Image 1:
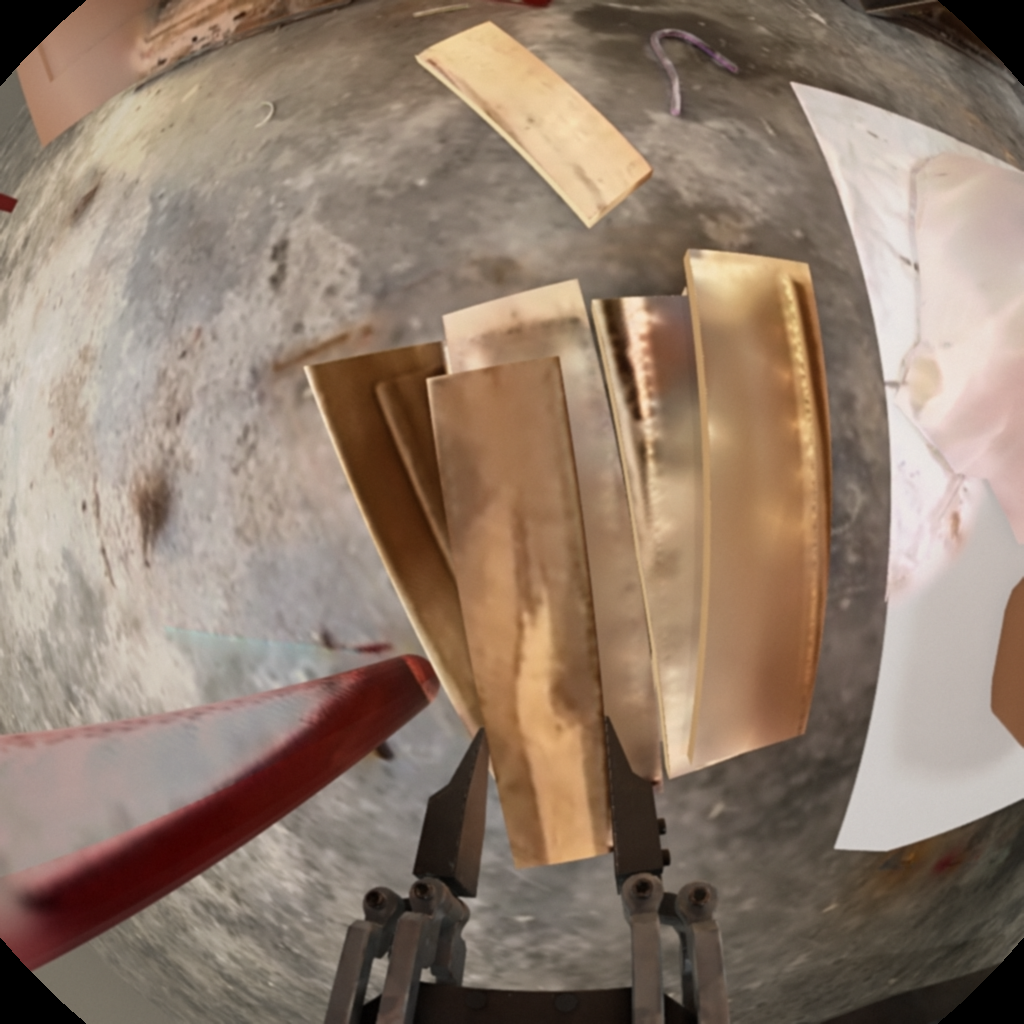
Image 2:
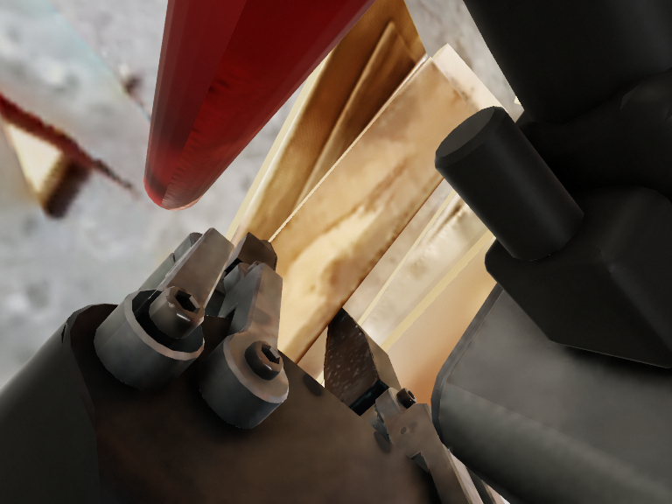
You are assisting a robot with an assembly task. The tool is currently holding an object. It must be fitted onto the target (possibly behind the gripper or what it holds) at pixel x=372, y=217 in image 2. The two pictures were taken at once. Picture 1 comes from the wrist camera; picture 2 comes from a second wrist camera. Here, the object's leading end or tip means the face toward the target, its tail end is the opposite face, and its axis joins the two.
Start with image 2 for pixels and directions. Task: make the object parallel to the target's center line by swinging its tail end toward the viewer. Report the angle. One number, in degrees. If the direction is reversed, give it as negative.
1

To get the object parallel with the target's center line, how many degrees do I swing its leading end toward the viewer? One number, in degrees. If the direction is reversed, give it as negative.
-1

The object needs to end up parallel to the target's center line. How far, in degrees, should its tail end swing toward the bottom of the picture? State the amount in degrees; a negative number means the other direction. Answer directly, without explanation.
1

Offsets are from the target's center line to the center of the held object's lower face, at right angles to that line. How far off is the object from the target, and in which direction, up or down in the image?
5 mm down

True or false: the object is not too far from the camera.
True

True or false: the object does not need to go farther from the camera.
False
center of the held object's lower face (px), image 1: [539, 645]
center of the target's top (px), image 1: [562, 573]
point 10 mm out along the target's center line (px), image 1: [561, 578]
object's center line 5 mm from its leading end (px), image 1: [538, 650]
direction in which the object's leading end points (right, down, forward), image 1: [0.16, -0.01, 0.99]
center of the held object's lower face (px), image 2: [339, 234]
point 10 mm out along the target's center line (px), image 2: [382, 215]
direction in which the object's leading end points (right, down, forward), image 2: [-0.39, 0.04, 0.92]
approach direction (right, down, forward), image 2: [-0.38, 0.01, 0.93]
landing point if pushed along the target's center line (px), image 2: [330, 235]
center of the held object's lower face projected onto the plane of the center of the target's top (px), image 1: [542, 635]

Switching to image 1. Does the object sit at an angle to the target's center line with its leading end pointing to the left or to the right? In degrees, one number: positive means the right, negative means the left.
1

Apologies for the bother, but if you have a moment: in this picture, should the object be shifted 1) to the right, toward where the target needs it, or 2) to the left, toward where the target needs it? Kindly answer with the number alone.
1

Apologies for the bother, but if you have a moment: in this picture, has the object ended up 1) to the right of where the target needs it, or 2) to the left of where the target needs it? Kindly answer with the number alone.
2
